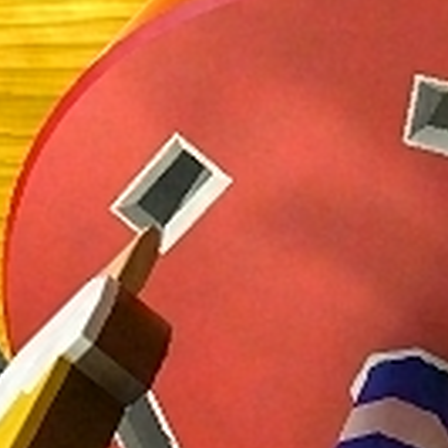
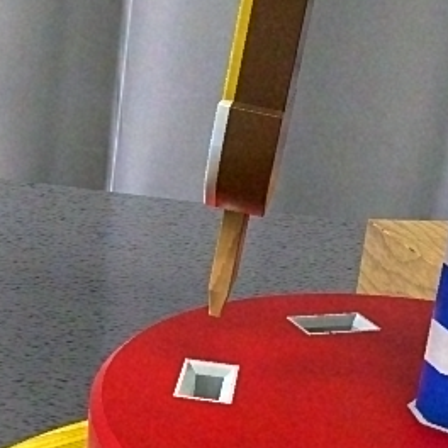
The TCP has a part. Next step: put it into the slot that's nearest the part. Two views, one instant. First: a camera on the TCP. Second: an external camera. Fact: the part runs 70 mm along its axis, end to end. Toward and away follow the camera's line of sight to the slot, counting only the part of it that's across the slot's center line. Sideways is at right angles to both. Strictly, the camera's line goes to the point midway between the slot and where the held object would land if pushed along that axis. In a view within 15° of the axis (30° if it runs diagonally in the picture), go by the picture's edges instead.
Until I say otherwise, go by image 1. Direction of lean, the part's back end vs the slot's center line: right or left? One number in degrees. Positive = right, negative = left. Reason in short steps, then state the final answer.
Leading end at x=137, y=246
30 mm back along its center line: x=38, y=432
If it were straight, that would be at x=15, y=418
The difference has a component of 26.9 px right
At about 10.97 px/mm, that's 26.9 / 10.97 = 2.5 mm
Its back end leans asin(2.5 / 30) = 5° that way, so its leading end points left
Final answer: 5
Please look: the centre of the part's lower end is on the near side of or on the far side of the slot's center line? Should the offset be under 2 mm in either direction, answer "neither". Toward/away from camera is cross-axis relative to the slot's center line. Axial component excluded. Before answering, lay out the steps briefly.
Image 1: leading end at x=137, y=246, slot at x=169, y=194
Image 2: leading end at x=217, y=309, slot at x=207, y=380
Let g be the gap along the axis, d the offset away from image 1's camera, and s the offset to the right in image 1
s ≈ 0.3 mm
In image 1 it looks 6.4 mm out along the axis: 0.61 g + 0.79 d = 6.4
In image 2 it looks 10.0 mm out along the axis: 0.92 g - 0.39 d + 0.02 s = 10.0
Solving: g = 10.8 mm, d = -0.2 mm
Final answer: neither
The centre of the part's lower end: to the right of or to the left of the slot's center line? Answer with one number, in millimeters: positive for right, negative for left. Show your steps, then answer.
Leading end at x=137, y=246, slot at x=169, y=194
Gap along the axis ≈ 10.8 mm
Pushed straight in, it lands at x=172, y=195
Its miss has a component of 2.8 px right
Scale that way ≈ 9.07 px/mm
Offset = 2.8 / 9.07 = 0.3 mm
Final answer: 0.3
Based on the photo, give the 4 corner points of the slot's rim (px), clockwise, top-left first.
x=178, y=145, x=219, y=180, x=161, y=242, x=121, y=209
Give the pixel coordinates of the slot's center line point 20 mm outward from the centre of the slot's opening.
x=99, y=293
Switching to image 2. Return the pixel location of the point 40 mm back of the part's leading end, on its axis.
x=276, y=17
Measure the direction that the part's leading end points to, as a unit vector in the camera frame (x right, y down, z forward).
[-0.18, 0.91, 0.36]
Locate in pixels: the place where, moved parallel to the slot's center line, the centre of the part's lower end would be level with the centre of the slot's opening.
x=209, y=380
